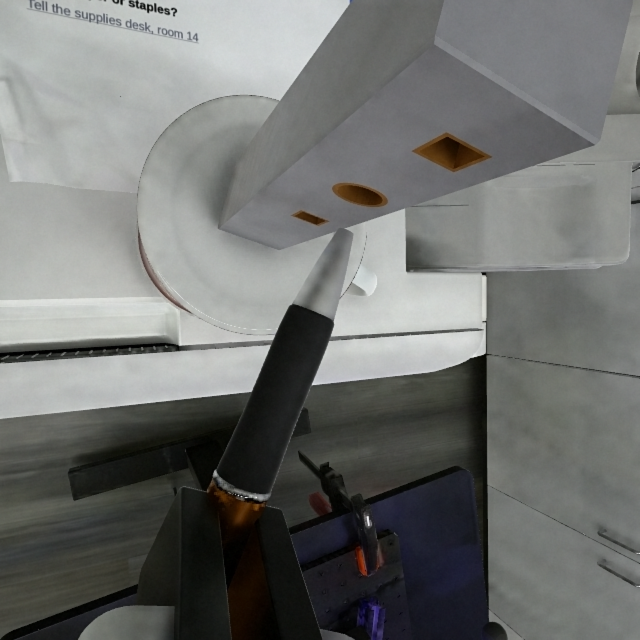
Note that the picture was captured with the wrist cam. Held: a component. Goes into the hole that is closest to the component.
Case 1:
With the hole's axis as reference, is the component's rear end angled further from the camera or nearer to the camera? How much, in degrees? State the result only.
0°

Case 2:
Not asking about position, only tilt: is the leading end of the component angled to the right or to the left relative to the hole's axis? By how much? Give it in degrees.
Right, 7°

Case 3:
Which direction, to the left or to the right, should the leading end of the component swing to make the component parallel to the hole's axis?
Left

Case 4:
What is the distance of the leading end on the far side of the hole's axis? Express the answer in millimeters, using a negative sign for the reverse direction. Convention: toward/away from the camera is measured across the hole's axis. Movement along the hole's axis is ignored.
0.3

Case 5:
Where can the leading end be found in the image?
(346, 231)

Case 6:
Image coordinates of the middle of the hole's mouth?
(359, 195)

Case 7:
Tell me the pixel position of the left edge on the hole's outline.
(337, 189)

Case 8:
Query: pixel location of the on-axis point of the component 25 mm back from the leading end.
(299, 343)

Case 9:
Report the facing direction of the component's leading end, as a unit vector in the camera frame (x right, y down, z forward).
[0.38, -0.92, 0.06]

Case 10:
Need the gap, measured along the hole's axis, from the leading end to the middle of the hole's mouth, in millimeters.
8.0 mm

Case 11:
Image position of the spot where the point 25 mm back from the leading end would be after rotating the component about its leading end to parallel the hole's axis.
(314, 348)

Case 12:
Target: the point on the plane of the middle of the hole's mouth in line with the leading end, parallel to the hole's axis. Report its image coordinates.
(355, 195)
